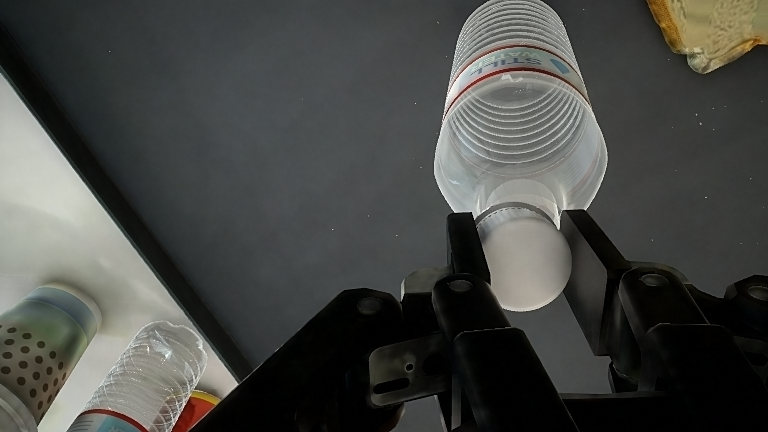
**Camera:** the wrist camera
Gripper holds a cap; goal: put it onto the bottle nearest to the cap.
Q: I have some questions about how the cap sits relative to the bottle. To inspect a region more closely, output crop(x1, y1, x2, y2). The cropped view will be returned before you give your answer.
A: crop(480, 160, 680, 360)
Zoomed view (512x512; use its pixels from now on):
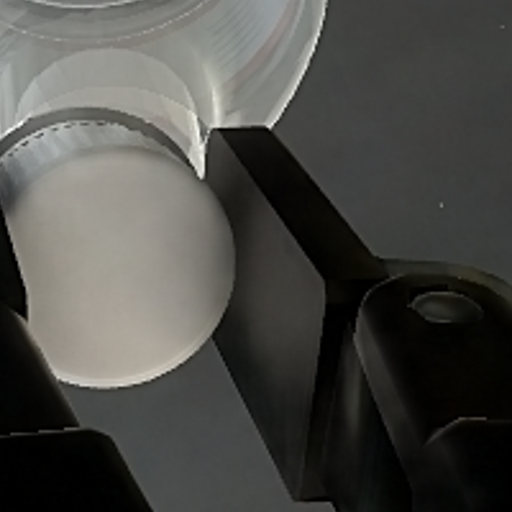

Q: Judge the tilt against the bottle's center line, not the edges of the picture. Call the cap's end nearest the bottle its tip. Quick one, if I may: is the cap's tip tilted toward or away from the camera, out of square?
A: Away

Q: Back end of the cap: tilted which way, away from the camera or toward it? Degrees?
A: Toward the camera, 18°

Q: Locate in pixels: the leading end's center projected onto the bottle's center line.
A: (112, 253)

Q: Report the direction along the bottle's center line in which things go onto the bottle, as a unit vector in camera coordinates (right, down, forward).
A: [0.15, -0.52, 0.84]

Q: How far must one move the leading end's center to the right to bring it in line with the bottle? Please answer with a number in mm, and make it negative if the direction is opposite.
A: 3.4

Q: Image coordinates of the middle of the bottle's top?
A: (108, 185)

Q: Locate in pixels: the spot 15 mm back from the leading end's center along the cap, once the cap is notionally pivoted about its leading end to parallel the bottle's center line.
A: (82, 310)

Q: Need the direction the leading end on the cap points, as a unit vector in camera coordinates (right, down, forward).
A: [0.01, -0.21, 0.98]

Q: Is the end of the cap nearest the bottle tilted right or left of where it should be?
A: left

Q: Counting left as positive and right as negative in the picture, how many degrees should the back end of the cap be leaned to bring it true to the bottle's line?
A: 10°

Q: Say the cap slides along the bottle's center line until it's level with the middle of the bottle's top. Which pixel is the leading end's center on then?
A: (77, 161)

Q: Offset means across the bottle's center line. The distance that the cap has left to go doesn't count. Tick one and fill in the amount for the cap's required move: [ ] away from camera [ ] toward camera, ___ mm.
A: Away from camera, 3.6 mm

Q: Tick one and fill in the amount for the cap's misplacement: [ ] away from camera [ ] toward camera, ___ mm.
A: Toward camera, 3.6 mm

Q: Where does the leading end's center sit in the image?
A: (79, 227)
